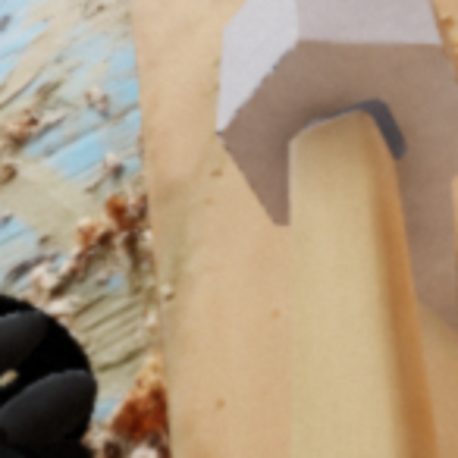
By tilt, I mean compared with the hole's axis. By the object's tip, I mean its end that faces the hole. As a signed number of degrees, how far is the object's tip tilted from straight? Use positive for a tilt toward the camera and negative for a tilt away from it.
-5°
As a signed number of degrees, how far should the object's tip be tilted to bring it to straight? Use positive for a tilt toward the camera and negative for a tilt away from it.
+5°
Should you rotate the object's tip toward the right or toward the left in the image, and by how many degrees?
Toward the left, 2°
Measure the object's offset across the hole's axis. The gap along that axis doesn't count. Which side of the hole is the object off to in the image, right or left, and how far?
Left, 3.0 mm
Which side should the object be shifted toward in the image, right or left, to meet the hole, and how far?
Right, 3.0 mm
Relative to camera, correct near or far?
Far
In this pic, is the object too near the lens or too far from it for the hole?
Too near
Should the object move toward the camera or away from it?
away
